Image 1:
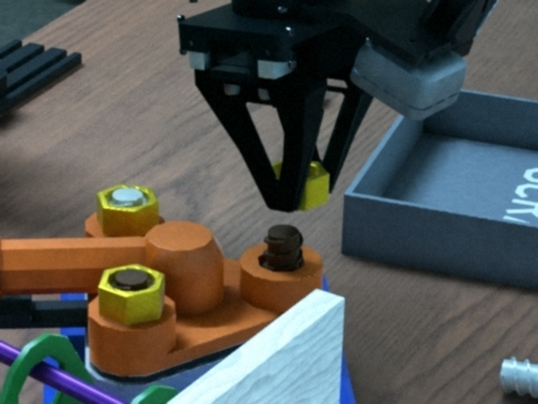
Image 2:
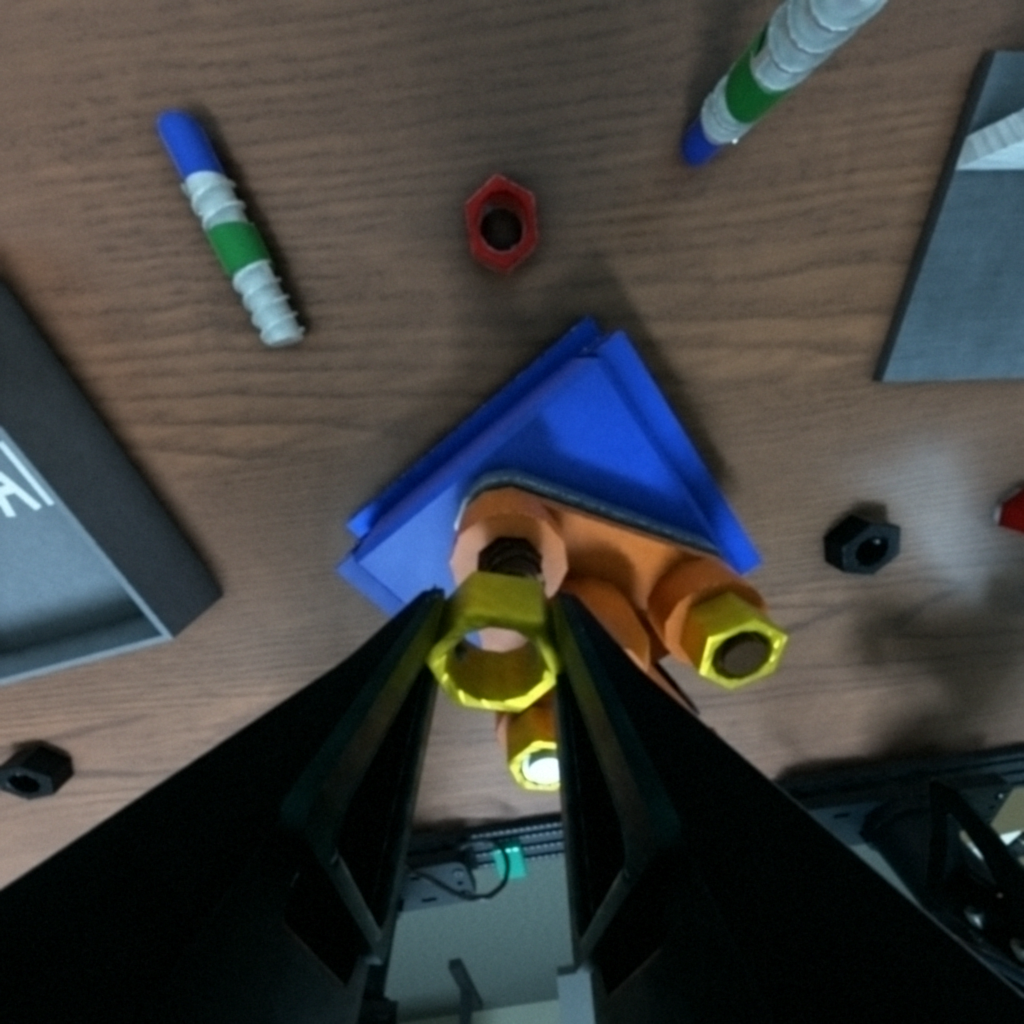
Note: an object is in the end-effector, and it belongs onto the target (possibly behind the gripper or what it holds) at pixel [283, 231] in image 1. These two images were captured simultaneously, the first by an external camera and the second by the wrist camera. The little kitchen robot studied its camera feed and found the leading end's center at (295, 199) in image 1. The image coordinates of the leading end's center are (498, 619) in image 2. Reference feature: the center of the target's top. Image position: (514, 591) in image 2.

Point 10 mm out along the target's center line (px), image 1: (284, 213)
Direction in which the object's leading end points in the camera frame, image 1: [-0.02, 0.93, 0.37]
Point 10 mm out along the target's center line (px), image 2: (516, 611)
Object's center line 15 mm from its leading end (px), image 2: (495, 663)
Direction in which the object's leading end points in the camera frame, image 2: [0.01, -0.42, 0.91]
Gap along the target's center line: 16.5 mm
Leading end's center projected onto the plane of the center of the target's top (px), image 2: (497, 584)
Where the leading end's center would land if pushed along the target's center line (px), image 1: (293, 228)
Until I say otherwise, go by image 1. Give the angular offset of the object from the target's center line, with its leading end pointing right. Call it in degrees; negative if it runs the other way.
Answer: 0.4
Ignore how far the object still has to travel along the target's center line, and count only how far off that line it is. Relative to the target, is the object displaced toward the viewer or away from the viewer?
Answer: Away from the viewer
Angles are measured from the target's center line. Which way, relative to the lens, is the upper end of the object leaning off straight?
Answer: Away from the lens
